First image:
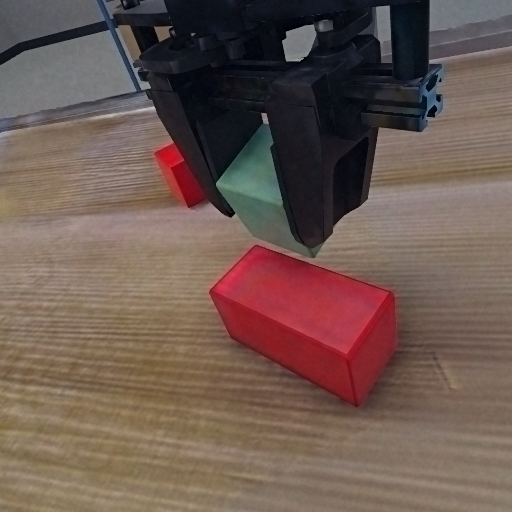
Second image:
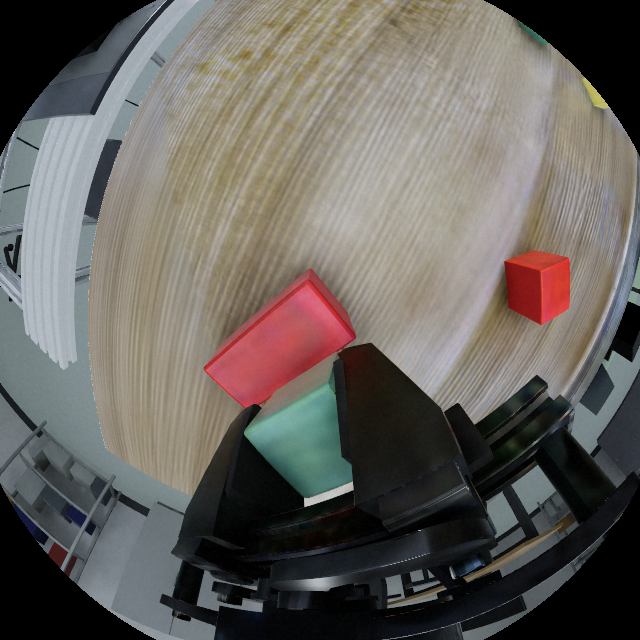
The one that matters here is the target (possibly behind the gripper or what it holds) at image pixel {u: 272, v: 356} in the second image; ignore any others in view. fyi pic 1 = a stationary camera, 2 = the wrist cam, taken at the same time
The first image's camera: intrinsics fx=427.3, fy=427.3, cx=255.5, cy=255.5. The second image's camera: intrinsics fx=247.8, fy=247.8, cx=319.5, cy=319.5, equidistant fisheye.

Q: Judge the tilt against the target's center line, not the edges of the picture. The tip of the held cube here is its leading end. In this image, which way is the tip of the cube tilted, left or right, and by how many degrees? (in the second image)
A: Right, 10 degrees

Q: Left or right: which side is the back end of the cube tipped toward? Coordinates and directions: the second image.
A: Left

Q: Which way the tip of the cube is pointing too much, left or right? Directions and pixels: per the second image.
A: It points too much to the right.

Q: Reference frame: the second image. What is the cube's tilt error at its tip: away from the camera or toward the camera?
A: The tip is off by 11° away from the camera.

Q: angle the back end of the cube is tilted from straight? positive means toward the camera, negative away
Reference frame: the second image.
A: +11°

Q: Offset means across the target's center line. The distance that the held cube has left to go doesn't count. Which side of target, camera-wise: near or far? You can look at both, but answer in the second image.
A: Far.

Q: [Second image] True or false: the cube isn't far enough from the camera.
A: False

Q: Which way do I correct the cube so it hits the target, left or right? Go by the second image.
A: left

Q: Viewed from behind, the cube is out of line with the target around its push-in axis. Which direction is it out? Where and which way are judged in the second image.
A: Clockwise

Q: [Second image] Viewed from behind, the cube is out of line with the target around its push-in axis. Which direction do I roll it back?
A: Counterclockwise
